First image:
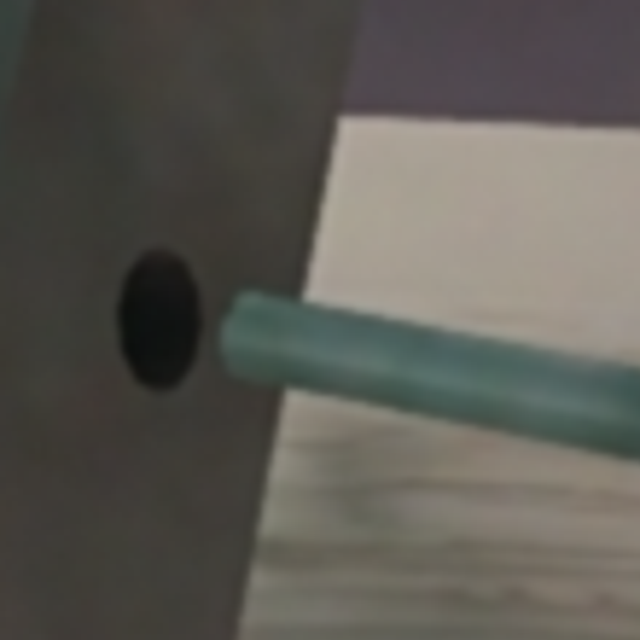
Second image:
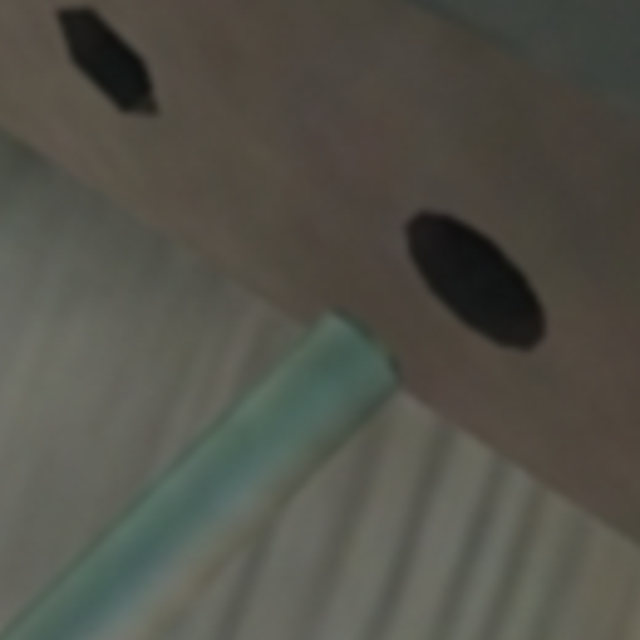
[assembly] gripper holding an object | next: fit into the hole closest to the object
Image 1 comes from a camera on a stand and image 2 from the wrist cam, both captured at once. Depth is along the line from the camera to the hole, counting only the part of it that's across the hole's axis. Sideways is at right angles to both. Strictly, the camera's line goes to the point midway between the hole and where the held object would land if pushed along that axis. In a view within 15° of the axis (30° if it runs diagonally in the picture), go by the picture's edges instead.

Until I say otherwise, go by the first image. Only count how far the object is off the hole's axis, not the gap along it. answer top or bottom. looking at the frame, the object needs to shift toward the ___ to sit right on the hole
top
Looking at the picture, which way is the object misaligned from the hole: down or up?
Down
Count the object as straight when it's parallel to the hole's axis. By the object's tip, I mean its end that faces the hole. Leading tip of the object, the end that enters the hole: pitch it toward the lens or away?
Away
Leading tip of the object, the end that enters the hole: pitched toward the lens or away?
Toward the lens
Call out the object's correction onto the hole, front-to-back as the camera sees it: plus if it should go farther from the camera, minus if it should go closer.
+2 mm
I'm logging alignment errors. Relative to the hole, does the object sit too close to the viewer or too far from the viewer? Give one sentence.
It sits too close to the viewer.
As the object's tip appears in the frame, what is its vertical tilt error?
Tip tilted up
